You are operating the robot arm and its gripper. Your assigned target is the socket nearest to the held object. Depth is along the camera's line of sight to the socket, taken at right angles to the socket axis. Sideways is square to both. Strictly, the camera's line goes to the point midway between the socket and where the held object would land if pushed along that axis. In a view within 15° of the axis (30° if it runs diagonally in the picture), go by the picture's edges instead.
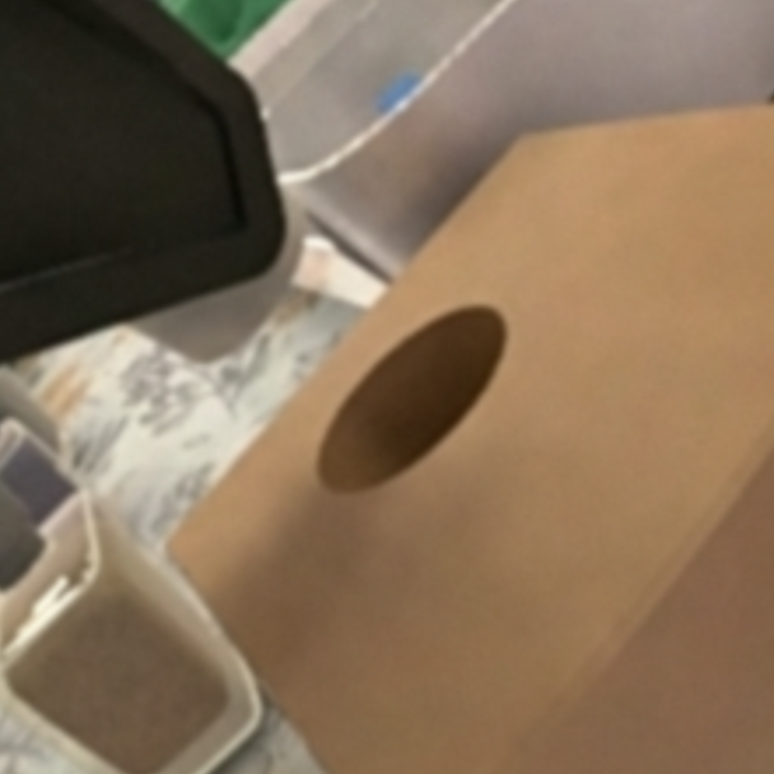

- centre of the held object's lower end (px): (240, 277)
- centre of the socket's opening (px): (407, 395)
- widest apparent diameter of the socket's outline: 246 px
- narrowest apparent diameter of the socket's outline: 102 px
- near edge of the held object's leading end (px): (278, 309)
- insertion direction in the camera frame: [0.68, 0.63, 0.36]
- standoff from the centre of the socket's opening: 17.2 mm
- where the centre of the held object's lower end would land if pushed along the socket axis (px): (390, 423)
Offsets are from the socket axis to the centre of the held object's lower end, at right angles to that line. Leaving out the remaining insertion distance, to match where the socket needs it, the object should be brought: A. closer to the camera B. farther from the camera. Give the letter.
B
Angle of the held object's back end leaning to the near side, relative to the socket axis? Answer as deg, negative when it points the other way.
15
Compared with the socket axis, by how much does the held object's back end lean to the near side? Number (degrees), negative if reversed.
15
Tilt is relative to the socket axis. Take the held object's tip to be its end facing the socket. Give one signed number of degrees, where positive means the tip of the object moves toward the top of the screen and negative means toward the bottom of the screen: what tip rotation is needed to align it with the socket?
-10
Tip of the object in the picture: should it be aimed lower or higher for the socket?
lower
